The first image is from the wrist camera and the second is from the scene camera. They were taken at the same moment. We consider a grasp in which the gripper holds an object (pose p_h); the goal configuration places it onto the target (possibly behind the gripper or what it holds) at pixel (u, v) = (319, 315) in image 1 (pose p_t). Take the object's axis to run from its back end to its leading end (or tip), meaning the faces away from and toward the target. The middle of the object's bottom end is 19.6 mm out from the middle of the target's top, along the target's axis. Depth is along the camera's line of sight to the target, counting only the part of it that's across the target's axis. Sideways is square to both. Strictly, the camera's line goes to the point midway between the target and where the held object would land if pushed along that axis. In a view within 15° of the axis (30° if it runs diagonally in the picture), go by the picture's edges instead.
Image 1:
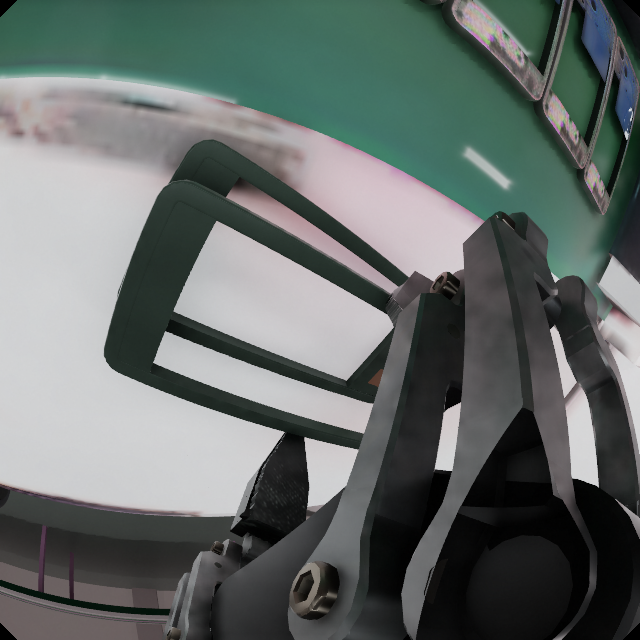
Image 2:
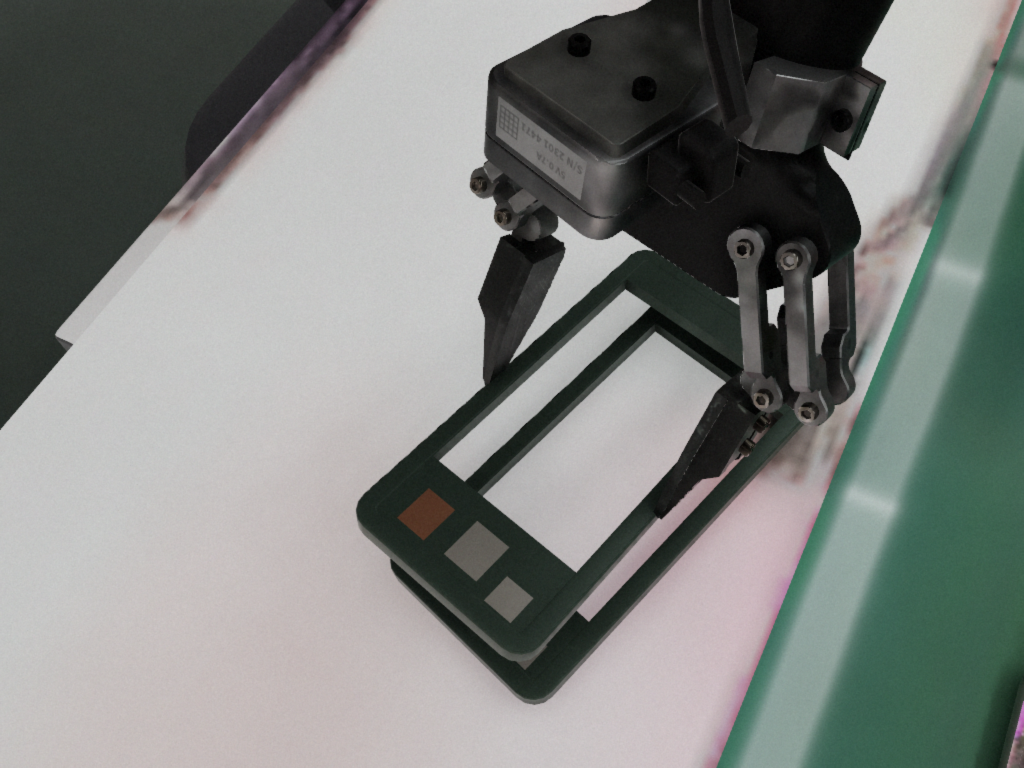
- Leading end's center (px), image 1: (321, 360)
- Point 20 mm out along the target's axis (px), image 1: (334, 341)
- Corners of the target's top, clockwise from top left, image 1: (201, 128), (458, 319), (377, 407), (110, 309)
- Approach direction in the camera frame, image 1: [-0.31, -0.54, 0.78]
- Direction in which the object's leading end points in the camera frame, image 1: [-0.23, -0.45, 0.86]
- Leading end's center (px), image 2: (589, 433)
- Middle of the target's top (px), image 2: (612, 472)
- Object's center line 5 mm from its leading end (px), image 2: (591, 425)
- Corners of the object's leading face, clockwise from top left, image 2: (346, 519), (640, 253), (800, 358), (521, 673)
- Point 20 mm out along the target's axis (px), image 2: (613, 447)
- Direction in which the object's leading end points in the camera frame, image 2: [-0.06, 0.57, 0.82]
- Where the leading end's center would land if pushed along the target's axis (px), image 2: (589, 457)
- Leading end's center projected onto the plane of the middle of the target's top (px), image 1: (308, 333)
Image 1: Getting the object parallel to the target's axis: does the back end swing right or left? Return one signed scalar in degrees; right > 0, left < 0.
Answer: 2
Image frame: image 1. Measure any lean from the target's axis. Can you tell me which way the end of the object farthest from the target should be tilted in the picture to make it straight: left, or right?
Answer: Right
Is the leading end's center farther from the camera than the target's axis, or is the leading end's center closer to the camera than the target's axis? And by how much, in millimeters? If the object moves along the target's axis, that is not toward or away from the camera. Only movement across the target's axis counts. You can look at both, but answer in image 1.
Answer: Farther, 6.2 mm
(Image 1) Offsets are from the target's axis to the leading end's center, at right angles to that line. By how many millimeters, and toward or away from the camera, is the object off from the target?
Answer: 6.2 mm away from the camera.
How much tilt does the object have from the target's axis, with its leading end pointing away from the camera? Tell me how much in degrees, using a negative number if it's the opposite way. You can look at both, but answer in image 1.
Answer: 8
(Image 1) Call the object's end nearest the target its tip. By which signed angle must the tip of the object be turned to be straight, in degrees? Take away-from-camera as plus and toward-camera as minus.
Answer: -8°
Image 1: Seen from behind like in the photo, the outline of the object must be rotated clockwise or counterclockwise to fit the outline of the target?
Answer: clockwise
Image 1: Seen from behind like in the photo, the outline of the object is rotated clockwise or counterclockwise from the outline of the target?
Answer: counterclockwise
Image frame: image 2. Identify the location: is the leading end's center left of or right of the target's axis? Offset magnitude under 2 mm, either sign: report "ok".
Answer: Left
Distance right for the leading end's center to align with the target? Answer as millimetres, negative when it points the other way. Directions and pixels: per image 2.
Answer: 8.8
